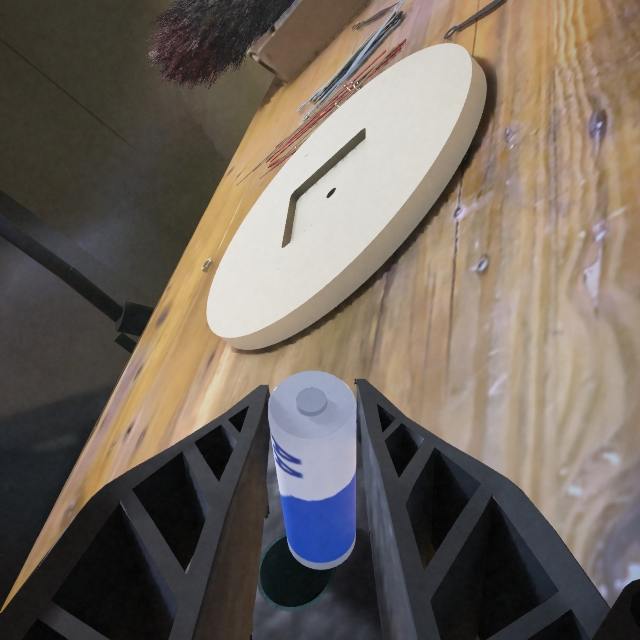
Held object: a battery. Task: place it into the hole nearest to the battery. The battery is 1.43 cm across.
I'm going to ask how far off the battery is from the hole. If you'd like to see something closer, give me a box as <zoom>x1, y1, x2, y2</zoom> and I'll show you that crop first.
<zoom>130, 330, 440, 640</zoom>
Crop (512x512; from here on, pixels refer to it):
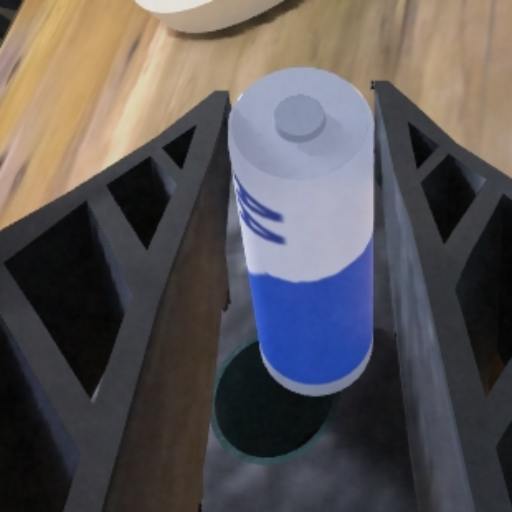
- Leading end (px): [316, 344]
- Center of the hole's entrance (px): [273, 394]
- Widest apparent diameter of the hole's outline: 130 px
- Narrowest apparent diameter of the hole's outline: 111 px
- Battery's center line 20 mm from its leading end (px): [310, 267]
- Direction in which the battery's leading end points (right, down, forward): [0.04, 0.67, 0.74]
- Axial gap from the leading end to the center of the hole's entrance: 2.2 mm
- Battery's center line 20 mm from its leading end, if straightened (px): [268, 268]
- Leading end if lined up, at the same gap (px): [268, 387]
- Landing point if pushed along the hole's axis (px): [321, 351]

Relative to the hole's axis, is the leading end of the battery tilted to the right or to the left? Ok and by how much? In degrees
14° left

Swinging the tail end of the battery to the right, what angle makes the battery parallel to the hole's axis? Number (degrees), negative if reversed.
-14

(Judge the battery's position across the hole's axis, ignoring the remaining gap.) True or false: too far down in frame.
False

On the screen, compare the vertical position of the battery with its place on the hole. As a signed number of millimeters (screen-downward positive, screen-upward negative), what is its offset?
-4.9 mm
